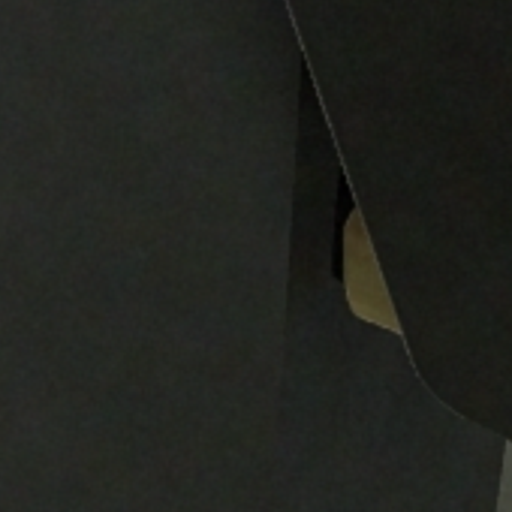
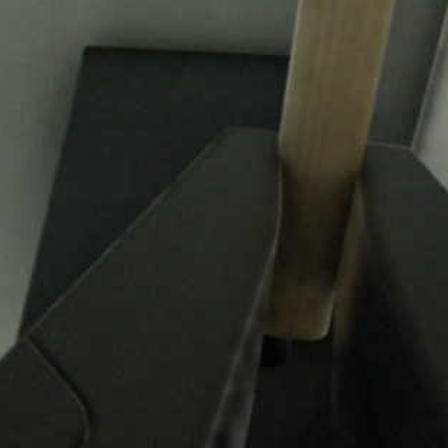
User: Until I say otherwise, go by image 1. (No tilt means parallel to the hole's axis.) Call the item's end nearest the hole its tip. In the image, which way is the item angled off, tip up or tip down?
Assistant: Tip down
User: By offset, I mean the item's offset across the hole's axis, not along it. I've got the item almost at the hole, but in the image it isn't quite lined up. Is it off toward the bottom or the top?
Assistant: bottom
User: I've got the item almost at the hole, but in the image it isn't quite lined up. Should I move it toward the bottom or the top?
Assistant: top
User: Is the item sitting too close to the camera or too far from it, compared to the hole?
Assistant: Too close
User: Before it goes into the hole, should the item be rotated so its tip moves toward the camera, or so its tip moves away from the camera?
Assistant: It should be rotated so its tip moves toward the camera.
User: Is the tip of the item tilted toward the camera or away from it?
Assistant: away
